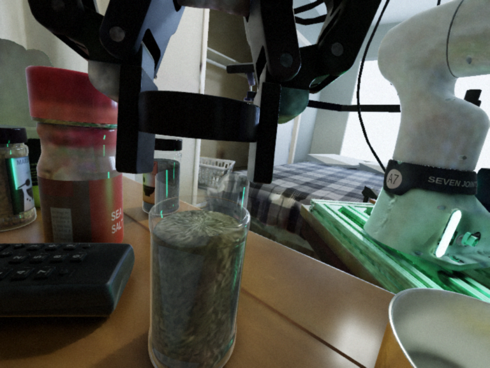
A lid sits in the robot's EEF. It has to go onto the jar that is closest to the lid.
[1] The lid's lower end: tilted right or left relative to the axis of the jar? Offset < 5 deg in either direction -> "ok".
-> ok
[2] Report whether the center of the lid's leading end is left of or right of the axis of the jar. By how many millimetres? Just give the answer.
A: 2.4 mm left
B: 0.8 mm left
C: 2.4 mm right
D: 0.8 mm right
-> A
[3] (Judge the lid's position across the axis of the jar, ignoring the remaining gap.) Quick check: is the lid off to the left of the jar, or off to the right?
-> It's off to the left.
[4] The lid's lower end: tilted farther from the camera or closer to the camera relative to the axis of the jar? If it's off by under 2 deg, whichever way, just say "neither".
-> neither
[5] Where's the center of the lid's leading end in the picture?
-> (201, 136)
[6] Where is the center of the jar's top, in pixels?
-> (202, 208)
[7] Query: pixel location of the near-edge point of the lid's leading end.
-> (200, 139)
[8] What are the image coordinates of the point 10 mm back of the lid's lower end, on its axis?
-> (202, 109)
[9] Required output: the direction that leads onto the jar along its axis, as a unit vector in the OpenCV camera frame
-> [-0.11, 0.96, 0.24]
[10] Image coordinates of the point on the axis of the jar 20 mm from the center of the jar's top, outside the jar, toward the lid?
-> (205, 165)
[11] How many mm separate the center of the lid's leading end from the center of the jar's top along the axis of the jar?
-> 32.1 mm
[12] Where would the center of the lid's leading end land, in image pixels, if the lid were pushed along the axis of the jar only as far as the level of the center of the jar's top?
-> (196, 212)
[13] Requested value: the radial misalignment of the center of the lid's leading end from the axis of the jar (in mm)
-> 4.7 mm
